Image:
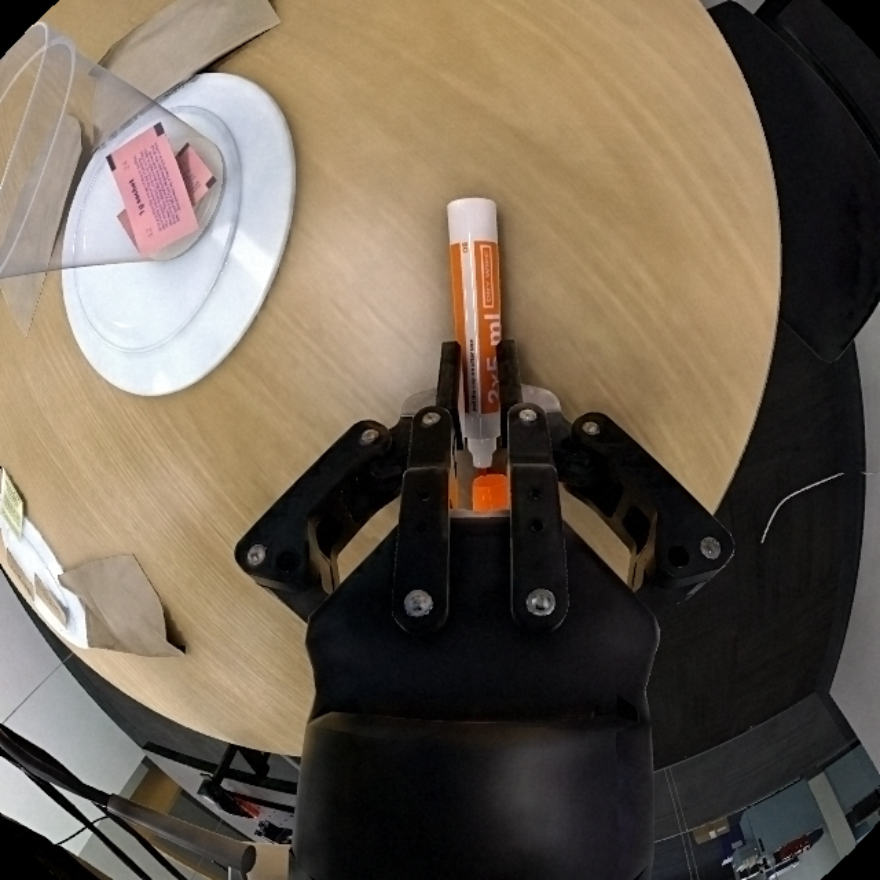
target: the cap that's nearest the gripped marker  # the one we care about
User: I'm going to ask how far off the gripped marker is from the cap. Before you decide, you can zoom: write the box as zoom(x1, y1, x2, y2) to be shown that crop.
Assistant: zoom(400, 390, 540, 530)
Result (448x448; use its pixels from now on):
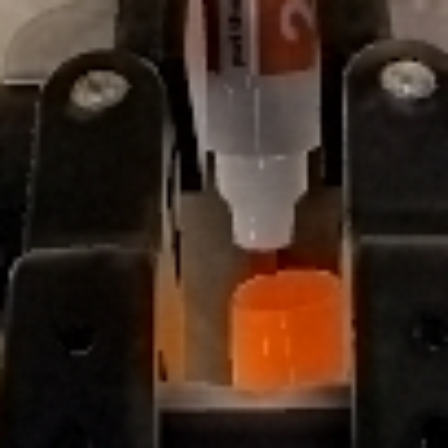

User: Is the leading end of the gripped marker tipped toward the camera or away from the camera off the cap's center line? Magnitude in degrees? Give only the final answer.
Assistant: 0 degrees

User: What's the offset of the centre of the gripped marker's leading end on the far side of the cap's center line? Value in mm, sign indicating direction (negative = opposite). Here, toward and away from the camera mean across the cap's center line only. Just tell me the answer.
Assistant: +0.3

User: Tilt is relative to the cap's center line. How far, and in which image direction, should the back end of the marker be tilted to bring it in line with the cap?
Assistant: 6° to the left

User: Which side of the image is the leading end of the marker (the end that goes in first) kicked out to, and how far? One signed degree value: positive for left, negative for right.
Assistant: 6°

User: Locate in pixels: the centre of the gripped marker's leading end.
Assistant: [264, 280]

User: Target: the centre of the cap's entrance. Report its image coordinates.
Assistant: [286, 290]

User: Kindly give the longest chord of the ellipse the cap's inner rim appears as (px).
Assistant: 97 px

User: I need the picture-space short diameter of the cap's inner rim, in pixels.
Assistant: 38 px

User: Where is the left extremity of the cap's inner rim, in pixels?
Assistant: [238, 297]

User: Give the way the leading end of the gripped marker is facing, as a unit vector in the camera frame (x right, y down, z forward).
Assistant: [0.05, 0.96, 0.29]

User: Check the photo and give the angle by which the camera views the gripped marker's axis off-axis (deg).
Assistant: 68 degrees

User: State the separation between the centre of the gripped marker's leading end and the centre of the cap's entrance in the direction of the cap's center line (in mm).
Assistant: 1.7 mm

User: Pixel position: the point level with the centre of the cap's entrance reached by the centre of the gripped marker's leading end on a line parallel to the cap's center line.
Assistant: [265, 292]

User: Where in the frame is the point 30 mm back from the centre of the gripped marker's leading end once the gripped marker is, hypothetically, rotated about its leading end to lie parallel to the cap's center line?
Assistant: [232, 56]
